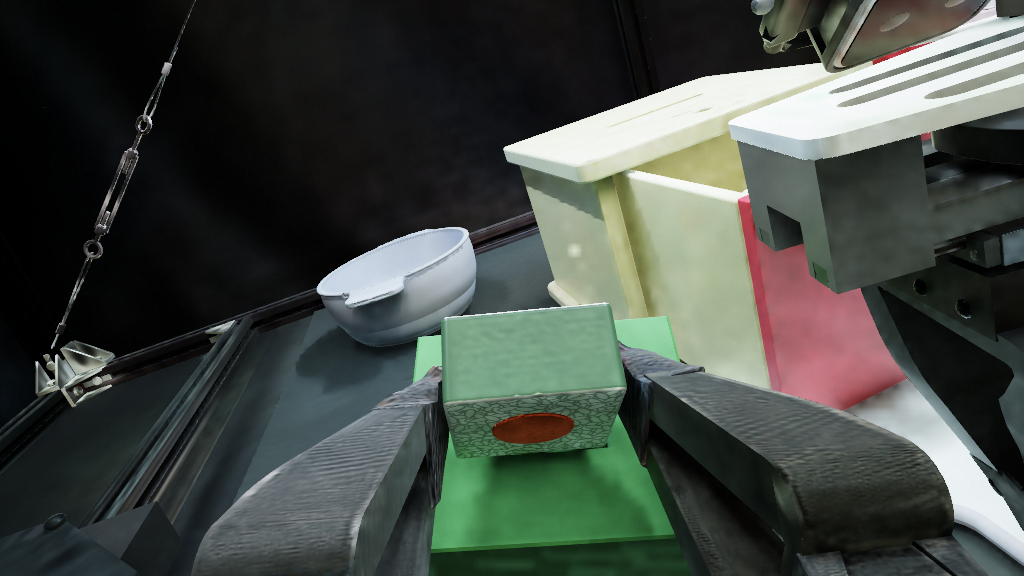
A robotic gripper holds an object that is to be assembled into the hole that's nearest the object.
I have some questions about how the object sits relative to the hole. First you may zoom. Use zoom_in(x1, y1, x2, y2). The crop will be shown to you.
zoom_in(360, 246, 690, 576)
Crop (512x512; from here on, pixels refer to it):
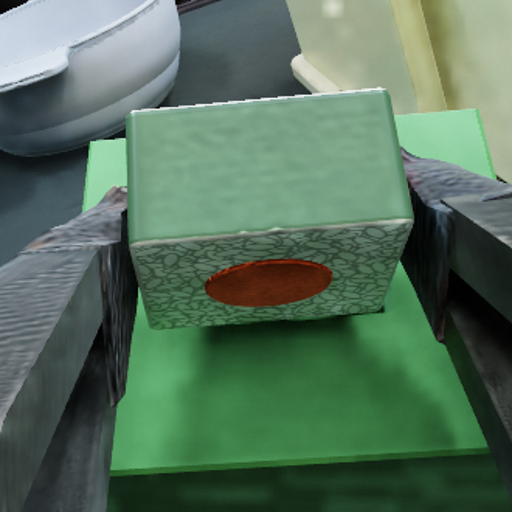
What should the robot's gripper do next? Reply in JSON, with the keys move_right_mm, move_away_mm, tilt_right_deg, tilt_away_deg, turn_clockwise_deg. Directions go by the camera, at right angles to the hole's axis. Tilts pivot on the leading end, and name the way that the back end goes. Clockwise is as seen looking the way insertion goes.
{"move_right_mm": 2.7, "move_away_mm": 4.4, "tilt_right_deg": -4, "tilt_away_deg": 12, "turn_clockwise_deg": 3}
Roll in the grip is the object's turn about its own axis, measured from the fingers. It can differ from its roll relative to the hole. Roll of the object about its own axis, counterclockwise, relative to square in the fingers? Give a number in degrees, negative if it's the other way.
-1
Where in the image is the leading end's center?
x=259, y=258
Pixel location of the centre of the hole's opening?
x=276, y=262
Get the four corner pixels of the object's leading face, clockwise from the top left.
x=145, y=208, x=360, y=189, x=381, y=312, x=149, y=333
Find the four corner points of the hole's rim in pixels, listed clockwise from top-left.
x=169, y=216, x=377, y=199, x=394, y=313, x=165, y=329
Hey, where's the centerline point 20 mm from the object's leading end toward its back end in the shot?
x=259, y=211
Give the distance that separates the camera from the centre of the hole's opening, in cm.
16.8 cm
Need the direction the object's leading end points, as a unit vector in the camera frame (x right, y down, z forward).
[0.02, 0.52, 0.85]
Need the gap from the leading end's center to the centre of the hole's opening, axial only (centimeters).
0.93
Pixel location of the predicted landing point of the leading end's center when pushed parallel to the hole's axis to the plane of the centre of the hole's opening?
x=264, y=286
